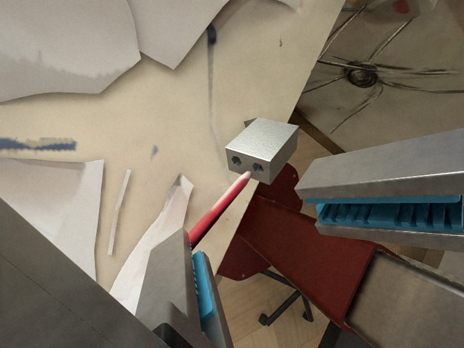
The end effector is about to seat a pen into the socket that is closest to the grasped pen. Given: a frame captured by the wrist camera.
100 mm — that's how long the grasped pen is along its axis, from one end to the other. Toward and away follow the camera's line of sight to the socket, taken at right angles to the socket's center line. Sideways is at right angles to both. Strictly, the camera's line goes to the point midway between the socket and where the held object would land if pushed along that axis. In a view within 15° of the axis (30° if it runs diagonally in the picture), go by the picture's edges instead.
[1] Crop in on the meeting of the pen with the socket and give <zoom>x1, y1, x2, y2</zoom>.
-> <zoom>210, 130, 310, 230</zoom>
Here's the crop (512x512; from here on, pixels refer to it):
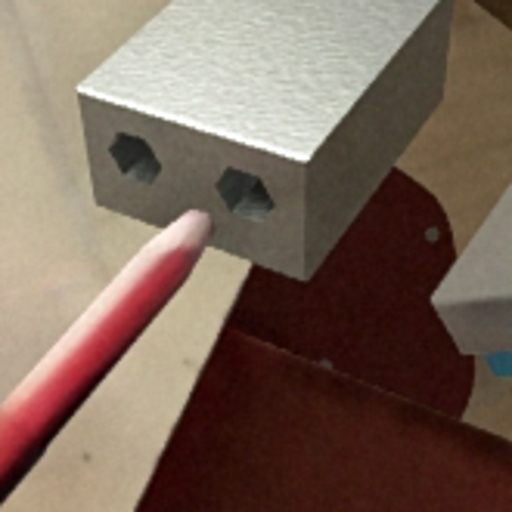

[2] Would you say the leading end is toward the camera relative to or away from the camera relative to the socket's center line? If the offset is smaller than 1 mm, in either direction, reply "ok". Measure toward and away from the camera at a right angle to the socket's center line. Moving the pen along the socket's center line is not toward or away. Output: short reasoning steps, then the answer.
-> Leading end at (209, 213), socket at (244, 195)
Gap along the axis ≈ 2.1 mm
Pushed straight in, it lands at (216, 206)
Its miss has a component of 26.5 px away from the camera
Scale that way ≈ 4.03 px/mm
Offset = 26.5 / 4.03 = 6.6 mm
Final answer: Away

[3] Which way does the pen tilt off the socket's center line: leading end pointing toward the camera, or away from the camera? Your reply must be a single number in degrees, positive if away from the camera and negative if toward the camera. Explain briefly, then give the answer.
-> If it were straight, the pen would be seen about 51° from end-on
It's seen about 51° from end-on
Its tail end leans 51 - 51 = 0°
Final answer: 0
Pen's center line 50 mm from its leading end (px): (21, 430)
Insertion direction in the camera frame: [0.56, -0.60, 0.57]
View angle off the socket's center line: 49°
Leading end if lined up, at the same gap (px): (237, 203)
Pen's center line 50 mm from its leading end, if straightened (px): (20, 430)
